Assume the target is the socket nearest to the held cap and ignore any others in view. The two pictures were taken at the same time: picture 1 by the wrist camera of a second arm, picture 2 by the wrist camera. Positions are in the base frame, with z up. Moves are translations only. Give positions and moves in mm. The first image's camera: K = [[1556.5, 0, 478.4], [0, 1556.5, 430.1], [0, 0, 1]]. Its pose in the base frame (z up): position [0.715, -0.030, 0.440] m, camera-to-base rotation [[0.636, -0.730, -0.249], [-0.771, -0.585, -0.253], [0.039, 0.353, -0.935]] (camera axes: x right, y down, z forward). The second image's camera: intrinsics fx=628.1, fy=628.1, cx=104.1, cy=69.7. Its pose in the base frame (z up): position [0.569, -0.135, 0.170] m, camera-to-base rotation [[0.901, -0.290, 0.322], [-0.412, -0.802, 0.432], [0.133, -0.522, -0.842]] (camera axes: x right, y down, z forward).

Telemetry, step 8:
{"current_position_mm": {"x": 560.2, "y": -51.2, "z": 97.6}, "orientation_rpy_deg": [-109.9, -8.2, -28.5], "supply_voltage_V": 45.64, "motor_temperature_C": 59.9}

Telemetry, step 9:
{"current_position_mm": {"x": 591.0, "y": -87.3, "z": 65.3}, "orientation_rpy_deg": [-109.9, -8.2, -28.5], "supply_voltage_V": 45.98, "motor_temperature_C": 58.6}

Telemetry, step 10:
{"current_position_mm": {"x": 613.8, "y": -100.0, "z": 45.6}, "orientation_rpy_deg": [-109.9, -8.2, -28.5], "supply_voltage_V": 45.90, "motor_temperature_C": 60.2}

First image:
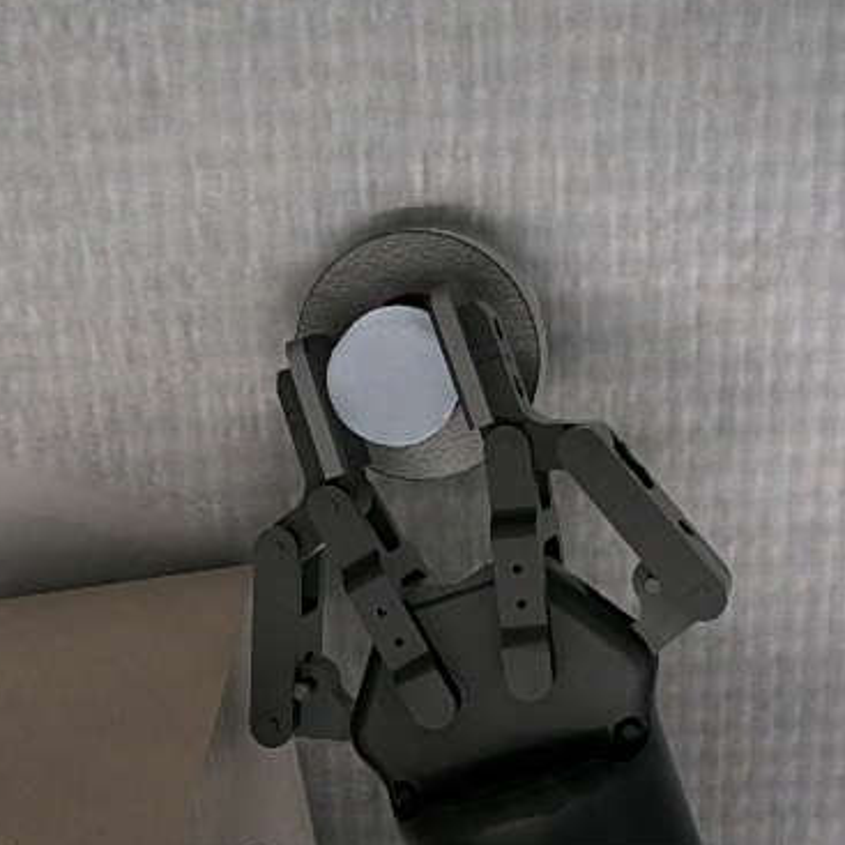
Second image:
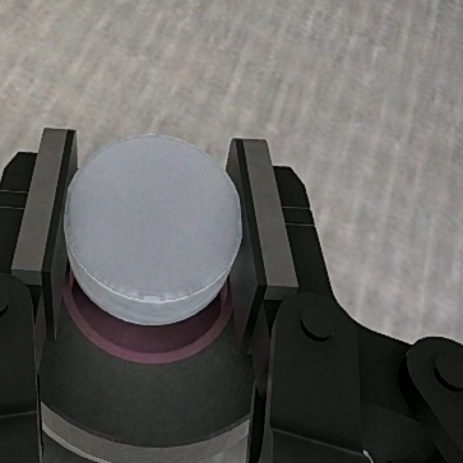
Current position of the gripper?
{"x": 613.8, "y": -100.0, "z": 45.6}
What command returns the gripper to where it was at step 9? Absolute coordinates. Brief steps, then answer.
Now at {"x": 613.8, "y": -100.0, "z": 45.6}
Move by {"x": -22.8, "y": 12.7, "z": 19.7}
x: 613.8 - 22.8 = 591.0
y: -100.0 + 12.7 = -87.3
z: 45.6 + 19.7 = 65.3
=> {"x": 591.0, "y": -87.3, "z": 65.3}
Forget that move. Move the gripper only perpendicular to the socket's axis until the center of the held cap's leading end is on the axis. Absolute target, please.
{"x": 614.6, "y": -99.8, "z": 45.5}
